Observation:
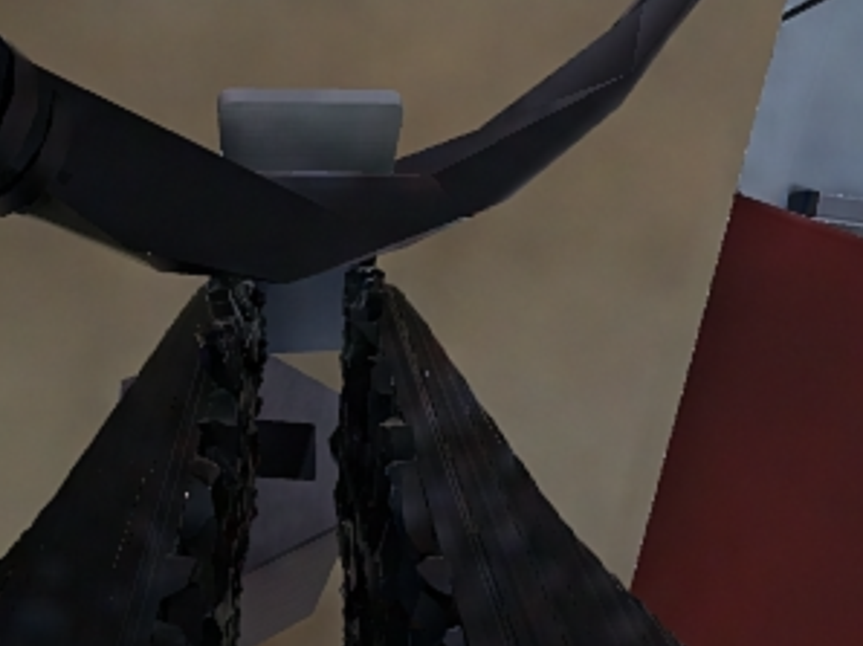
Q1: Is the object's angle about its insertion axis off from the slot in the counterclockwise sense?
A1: Yes.

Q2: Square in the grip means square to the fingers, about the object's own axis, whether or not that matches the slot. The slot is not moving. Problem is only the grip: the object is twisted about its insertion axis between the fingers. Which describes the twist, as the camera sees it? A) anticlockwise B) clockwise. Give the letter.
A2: A

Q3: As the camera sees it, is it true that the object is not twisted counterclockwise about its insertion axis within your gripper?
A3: No

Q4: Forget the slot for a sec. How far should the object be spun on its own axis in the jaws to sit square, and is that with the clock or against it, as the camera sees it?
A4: 5 degrees with the clock

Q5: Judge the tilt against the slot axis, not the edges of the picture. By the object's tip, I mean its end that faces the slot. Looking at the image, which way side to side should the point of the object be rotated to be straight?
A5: Left

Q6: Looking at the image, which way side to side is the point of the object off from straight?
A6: Right

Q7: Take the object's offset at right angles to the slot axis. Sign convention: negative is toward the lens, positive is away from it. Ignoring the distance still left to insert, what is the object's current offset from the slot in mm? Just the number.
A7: 0.8

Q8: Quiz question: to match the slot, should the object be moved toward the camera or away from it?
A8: Toward it

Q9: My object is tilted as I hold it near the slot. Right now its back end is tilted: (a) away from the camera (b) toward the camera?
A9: b

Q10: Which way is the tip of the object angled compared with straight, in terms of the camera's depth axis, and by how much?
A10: Away from the camera, 6°

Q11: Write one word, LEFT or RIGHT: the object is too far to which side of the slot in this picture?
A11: RIGHT
